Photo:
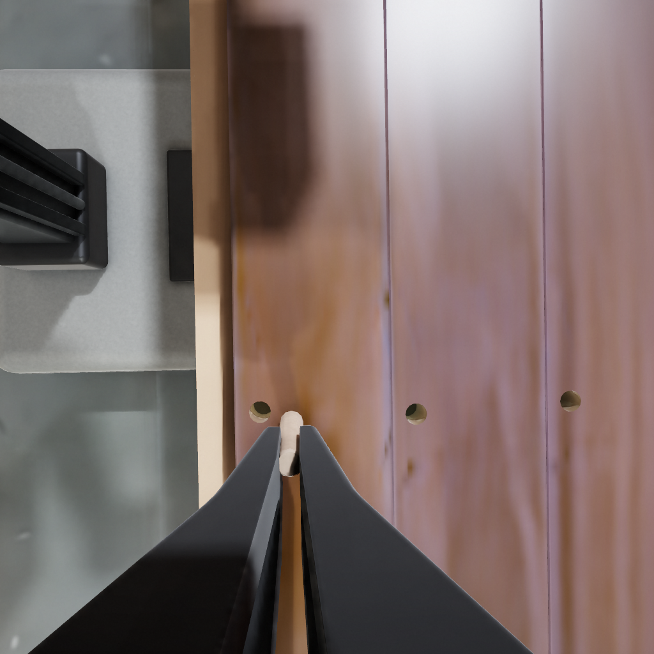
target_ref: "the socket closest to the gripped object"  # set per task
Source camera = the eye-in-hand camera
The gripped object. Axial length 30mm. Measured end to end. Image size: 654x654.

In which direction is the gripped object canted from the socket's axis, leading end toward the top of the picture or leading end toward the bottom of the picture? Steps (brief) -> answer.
Leading end at [291, 421]
30 mm back along its center line: [289, 464]
If it were straight, that would be at [287, 450]
The difference has a component of 13.4 px toward the bottom of the picture
At about 5.25 px/mm, that's 13.4 / 5.25 = 2.6 mm
Its tail end leans asin(2.6 / 30) = 5° that way, so its leading end points toward the top of the picture
So: up
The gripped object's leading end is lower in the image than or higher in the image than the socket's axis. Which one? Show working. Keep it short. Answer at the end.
Leading end at [291, 421], socket at [259, 412]
Gap along the axis ≈ 2.7 mm
Pushed straight in, it lands at [291, 419]
Its miss has a component of 7.5 px toward the bottom of the picture
Scale that way ≈ 3.98 px/mm
Offset = 7.5 / 3.98 = 1.9 mm
So: lower
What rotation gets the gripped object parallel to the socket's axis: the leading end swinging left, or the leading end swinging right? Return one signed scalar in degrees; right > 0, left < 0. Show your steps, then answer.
Leading end at [291, 421]
30 mm back along its center line: [289, 464]
If it were straight, that would be at [287, 450]
The difference has a component of 1.9 px right
At about 5.27 px/mm, that's 1.9 / 5.27 = 0.4 mm
Its tail end leans asin(0.4 / 30) = 1° that way, so its leading end points left
So: 1
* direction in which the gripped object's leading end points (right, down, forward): [-0.05, -0.10, 0.99]
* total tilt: 5 degrees
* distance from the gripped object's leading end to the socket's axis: 8.2 mm
